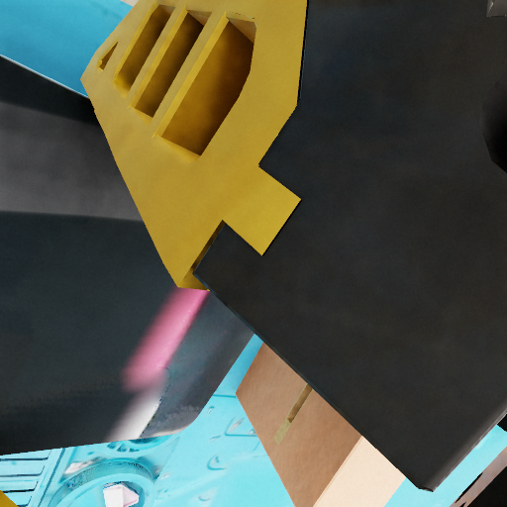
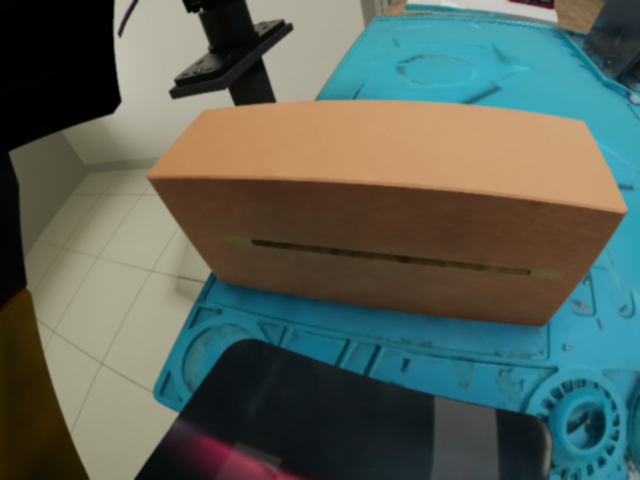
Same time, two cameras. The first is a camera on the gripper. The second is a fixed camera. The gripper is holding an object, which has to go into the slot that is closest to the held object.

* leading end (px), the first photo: [253, 331]
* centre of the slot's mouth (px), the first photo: [345, 328]
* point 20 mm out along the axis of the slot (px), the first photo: [300, 320]
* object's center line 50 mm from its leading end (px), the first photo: [104, 315]
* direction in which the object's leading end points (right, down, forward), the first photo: [0.64, 0.19, 0.74]
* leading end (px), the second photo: [388, 382]
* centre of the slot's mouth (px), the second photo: [384, 257]
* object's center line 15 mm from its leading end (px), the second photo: [366, 442]
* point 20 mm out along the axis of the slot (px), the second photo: [370, 324]
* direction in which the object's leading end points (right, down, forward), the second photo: [0.40, -0.61, 0.69]
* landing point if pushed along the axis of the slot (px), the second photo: [410, 262]
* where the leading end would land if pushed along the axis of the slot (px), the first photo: [333, 343]

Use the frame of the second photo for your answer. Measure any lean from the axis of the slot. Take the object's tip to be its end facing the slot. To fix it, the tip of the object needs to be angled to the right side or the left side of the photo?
It needs to be angled to the left side.

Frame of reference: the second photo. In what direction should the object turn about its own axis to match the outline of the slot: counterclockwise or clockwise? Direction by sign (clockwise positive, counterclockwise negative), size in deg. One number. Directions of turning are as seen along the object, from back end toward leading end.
-1

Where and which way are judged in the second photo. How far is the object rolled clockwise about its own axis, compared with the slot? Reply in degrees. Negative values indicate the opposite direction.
+1

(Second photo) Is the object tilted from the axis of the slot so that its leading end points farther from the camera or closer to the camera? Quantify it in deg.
farther, 12 degrees

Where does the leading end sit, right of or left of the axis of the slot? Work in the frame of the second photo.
right

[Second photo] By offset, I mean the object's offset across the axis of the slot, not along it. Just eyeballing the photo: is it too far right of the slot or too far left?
It's too far right.
